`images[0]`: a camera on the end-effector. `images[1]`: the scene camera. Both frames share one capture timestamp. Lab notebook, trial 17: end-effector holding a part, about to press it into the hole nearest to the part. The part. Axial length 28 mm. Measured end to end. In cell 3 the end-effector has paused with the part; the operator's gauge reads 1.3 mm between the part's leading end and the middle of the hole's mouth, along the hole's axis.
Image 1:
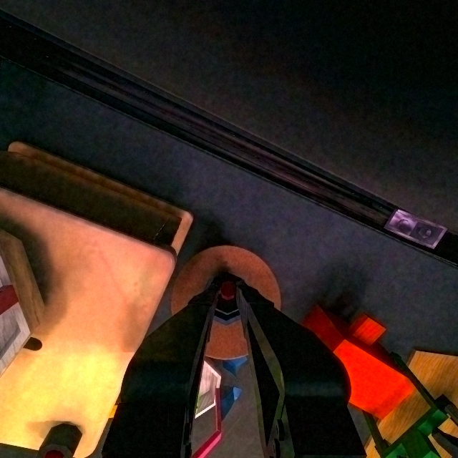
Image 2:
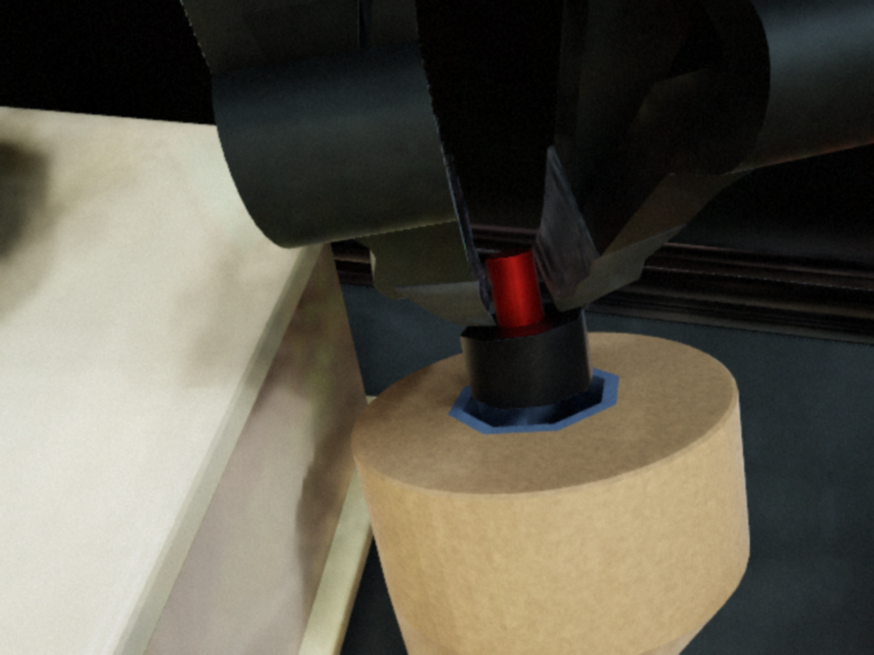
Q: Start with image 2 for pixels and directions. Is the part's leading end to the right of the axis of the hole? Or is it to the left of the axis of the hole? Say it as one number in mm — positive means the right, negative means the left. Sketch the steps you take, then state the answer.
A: Leading end at (533, 386), hole at (533, 395)
Gap along the axis ≈ 1.3 mm
Pushed straight in, it lands at (534, 391)
Its miss has a component of 1.2 px to the right
Scale that way ≈ 4.86 px/mm
Offset = 1.2 / 4.86 = 0.2 mm
So: 0.2
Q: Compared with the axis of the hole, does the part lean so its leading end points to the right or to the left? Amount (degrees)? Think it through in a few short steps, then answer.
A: Leading end at (533, 386)
20 mm back along its center line: (516, 293)
If it were straight, that would be at (518, 294)
The difference has a component of 1.8 px to the left
At about 5.02 px/mm, that's 1.8 / 5.02 = 0.4 mm
Its tail end leans asin(0.4 / 20) = 1° that way, so its leading end points to the right
So: right, 1°
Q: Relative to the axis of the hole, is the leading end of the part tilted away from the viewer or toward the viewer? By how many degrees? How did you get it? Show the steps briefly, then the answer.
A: If it were straight, the part would be seen about 68° from end-on
It's seen about 70° from end-on
Its tail end leans 70 - 68 = 2° away from the viewer, so its leading end points toward the viewer
So: toward, 2°
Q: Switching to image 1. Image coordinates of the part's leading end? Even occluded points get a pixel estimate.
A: (227, 295)
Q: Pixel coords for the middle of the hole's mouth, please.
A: (226, 297)
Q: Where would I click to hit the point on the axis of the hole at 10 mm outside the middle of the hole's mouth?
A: (226, 296)
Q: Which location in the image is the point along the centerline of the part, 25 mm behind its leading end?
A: (228, 289)
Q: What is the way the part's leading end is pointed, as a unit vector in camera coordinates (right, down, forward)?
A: [-0.03, 0.39, 0.92]
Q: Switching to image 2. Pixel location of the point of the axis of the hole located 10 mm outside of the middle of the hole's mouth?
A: (526, 349)
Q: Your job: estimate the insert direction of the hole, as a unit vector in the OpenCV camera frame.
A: [0.19, 0.94, 0.28]
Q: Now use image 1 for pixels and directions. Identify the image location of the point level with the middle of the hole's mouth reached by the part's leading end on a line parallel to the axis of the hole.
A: (227, 295)
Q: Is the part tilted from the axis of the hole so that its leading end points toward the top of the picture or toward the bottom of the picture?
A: down
